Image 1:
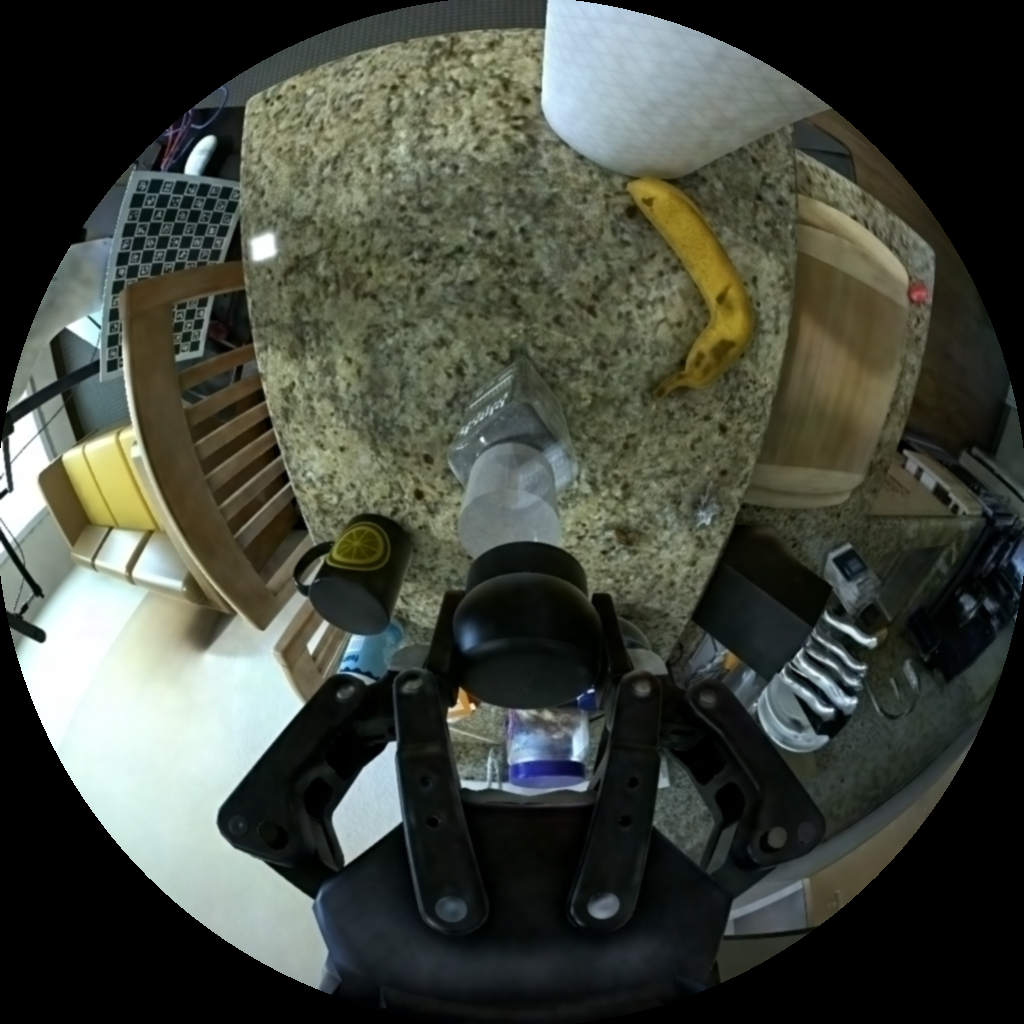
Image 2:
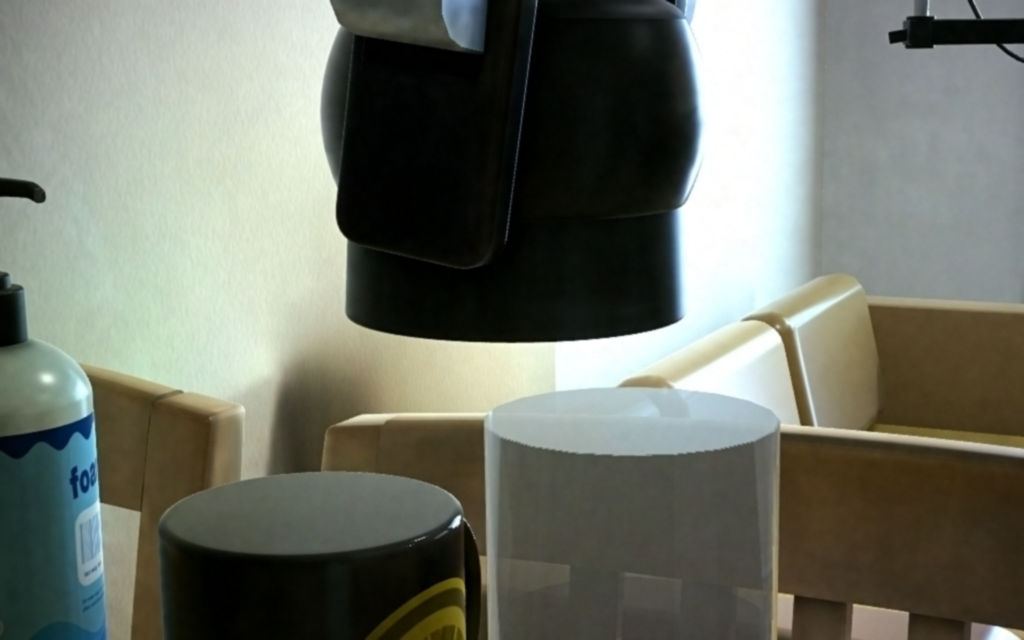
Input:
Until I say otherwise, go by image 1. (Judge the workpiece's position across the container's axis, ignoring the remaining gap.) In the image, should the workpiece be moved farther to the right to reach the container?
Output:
No

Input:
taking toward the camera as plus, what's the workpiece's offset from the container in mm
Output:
-14.3 mm
